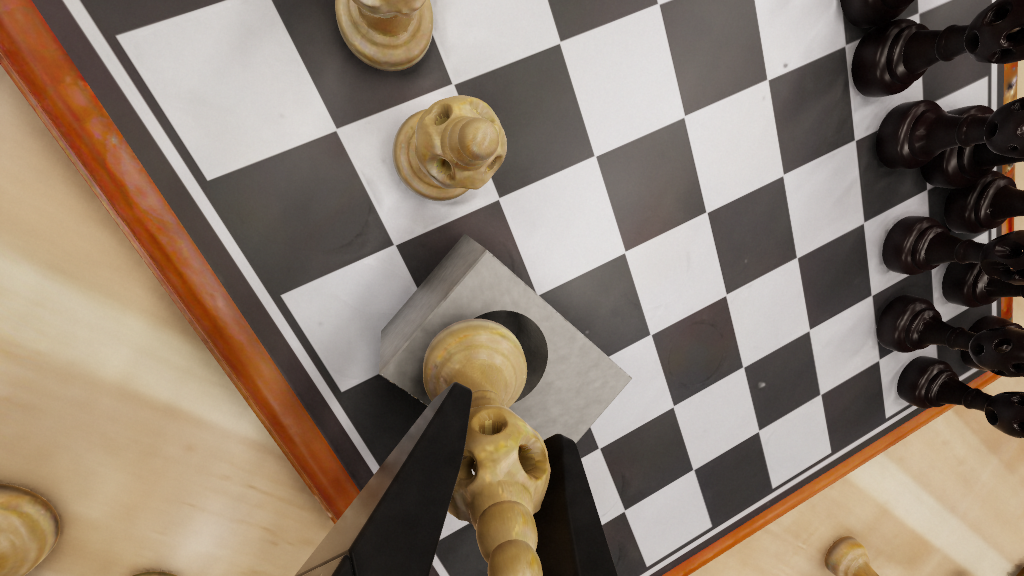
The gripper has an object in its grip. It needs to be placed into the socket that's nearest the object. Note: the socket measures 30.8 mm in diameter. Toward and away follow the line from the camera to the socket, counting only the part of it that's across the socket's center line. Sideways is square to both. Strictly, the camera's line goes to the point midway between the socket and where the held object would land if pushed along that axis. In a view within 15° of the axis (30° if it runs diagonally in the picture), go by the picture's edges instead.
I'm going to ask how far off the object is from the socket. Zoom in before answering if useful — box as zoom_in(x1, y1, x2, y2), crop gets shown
zoom_in(340, 216, 700, 576)
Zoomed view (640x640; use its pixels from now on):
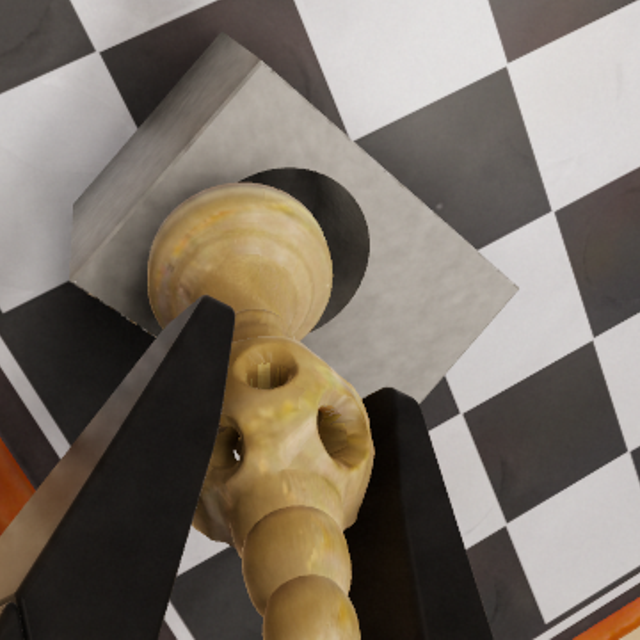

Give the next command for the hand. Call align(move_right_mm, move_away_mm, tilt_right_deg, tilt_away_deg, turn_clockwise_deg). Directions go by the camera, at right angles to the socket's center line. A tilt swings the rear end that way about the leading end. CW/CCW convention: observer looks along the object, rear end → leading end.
align(6.4, 4.8, 8, -1, 0)
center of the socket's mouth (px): (282, 256)
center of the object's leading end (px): (238, 259)
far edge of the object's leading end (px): (274, 324)
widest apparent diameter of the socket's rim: 187 px
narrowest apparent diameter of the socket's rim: 166 px
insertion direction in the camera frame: [-0.27, -0.24, 0.93]
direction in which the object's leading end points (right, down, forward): [-0.15, -0.31, 0.94]
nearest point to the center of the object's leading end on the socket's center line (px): (286, 263)
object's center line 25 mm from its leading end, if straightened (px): (274, 336)
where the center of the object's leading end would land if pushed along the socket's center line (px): (235, 252)
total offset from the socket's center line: 8.0 mm
